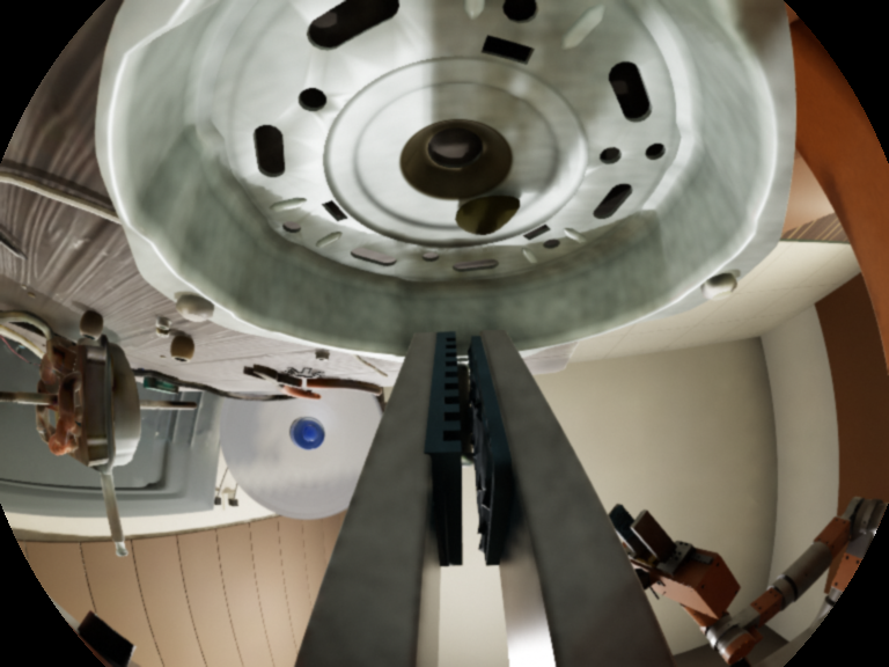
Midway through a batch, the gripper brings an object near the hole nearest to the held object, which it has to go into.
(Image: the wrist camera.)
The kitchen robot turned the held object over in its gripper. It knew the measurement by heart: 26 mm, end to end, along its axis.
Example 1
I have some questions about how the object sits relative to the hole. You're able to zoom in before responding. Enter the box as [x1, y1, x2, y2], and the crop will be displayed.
[350, 300, 550, 500]
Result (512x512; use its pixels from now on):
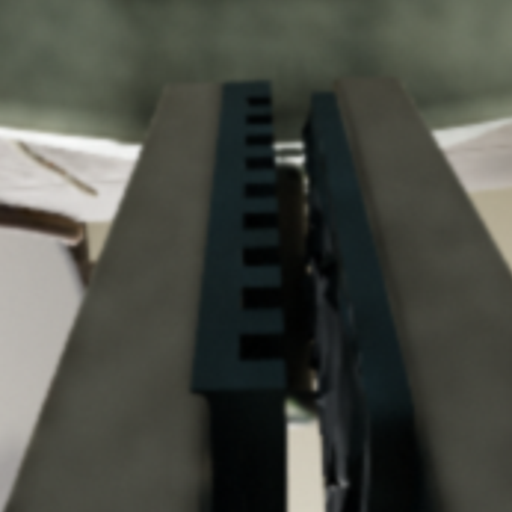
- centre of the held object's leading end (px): [283, 165]
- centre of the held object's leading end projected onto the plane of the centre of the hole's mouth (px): [282, 145]
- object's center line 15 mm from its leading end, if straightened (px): [290, 314]
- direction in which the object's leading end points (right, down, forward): [-0.02, -0.86, 0.50]
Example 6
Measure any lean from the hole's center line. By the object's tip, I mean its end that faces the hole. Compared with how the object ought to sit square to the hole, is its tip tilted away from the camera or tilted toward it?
Away from the camera
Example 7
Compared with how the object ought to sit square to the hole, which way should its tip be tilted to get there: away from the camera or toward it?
Toward it
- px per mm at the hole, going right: 9.5
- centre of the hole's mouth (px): [286, 153]
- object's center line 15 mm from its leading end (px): [288, 309]
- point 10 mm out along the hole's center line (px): [291, 247]
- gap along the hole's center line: 2 mm
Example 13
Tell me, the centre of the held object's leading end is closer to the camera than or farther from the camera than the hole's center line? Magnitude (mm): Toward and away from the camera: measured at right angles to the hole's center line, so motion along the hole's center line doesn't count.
3 mm closer
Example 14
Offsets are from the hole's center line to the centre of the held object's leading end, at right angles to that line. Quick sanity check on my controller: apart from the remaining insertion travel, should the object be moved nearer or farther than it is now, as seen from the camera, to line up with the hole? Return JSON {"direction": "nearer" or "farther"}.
{"direction": "farther"}
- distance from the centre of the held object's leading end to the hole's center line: 3 mm
